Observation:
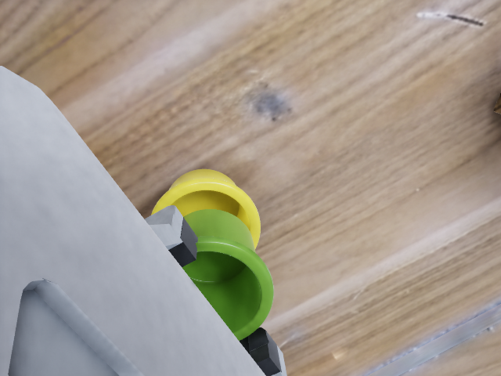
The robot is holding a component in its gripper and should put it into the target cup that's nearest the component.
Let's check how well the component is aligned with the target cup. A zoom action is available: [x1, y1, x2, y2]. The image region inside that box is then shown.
[110, 140, 330, 360]
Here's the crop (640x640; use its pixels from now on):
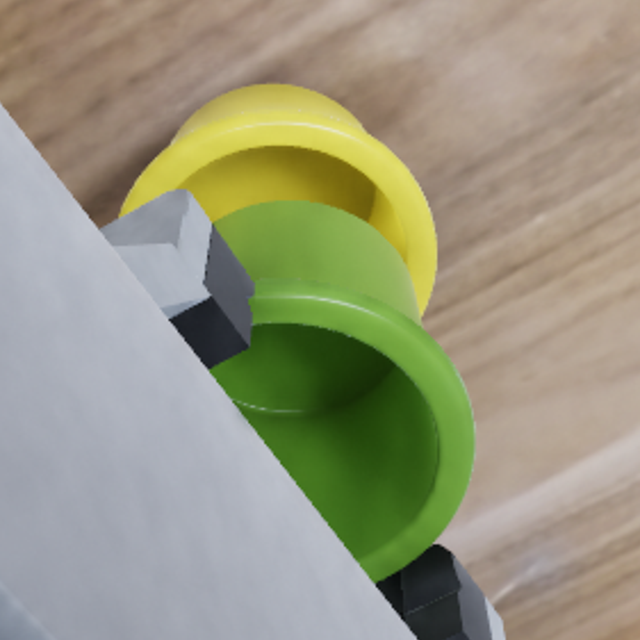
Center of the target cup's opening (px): [277, 268]
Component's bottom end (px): [291, 310]
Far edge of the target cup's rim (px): [285, 382]
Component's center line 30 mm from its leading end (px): [283, 428]
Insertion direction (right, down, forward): [-0.12, -0.36, 0.93]
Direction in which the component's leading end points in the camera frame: [-0.05, -0.41, 0.91]
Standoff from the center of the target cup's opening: 17 mm
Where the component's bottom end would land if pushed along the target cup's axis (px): [287, 261]
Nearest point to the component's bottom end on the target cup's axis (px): [280, 317]
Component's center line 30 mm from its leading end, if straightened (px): [300, 417]
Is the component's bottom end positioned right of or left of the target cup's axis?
Right
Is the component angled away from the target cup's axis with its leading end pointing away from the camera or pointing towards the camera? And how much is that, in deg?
Towards, 3 degrees
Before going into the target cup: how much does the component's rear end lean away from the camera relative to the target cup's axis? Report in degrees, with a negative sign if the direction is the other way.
3
